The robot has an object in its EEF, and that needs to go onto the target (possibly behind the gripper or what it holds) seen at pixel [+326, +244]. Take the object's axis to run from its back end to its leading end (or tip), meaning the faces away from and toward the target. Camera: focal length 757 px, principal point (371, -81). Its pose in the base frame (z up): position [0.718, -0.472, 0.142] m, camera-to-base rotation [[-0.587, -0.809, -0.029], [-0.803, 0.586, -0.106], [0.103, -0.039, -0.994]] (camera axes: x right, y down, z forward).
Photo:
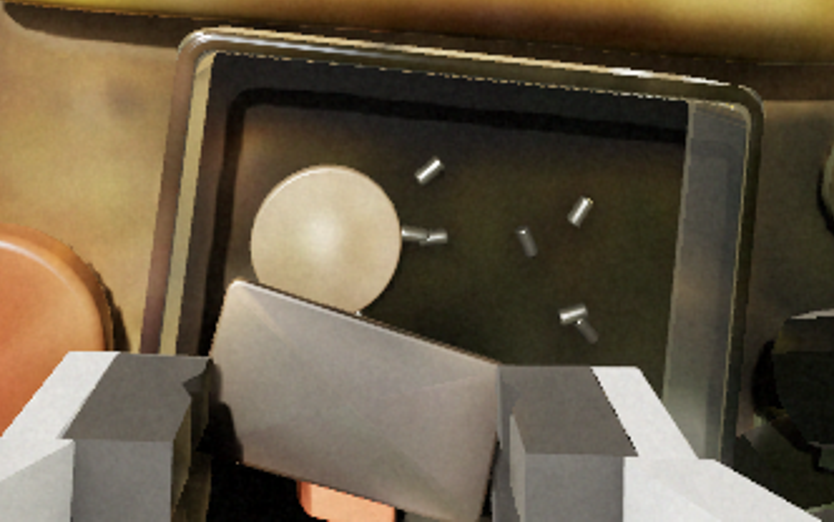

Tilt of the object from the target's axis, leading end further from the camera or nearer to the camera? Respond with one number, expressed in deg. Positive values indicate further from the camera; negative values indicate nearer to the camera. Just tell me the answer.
15
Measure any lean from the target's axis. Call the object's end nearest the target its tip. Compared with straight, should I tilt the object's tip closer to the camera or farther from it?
Closer to the camera.
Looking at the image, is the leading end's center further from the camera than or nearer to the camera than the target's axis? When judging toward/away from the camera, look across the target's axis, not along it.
further
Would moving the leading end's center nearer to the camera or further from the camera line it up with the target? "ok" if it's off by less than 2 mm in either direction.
nearer
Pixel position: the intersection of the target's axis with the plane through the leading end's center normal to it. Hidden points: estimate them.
(335, 320)
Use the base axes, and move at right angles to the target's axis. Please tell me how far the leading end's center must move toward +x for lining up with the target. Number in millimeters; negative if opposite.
7.3
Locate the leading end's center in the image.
(352, 394)
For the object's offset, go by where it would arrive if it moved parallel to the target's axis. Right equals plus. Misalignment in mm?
0.8 mm
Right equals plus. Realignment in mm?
-0.8 mm
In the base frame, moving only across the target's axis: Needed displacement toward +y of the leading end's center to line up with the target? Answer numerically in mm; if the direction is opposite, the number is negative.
-3.1
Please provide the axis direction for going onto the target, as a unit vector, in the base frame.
[0.00, 0.00, -1.00]
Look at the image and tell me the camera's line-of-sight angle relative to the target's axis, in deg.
21
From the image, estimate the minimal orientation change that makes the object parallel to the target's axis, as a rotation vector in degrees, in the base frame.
[-4, -15, 0]
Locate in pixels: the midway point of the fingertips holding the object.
(352, 421)
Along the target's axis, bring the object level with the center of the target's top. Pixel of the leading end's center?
(340, 303)
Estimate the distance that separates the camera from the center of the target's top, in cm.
10.9 cm
